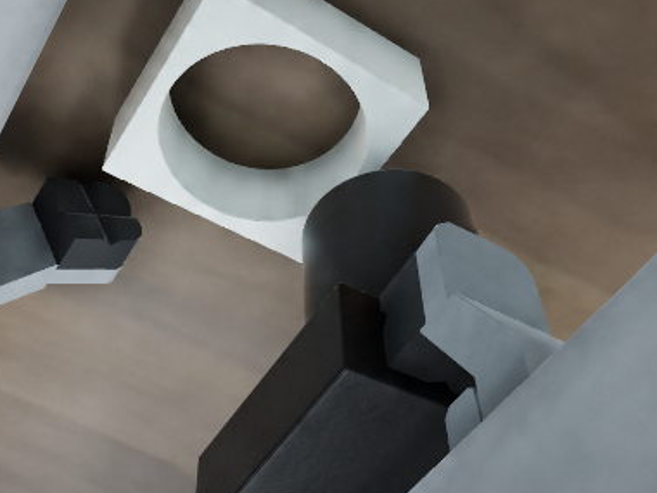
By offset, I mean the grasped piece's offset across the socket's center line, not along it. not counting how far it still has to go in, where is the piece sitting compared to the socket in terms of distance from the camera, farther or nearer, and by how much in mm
farther, 19.2 mm
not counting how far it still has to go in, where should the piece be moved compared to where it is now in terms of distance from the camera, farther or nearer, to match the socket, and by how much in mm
nearer, 19.2 mm
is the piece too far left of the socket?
no
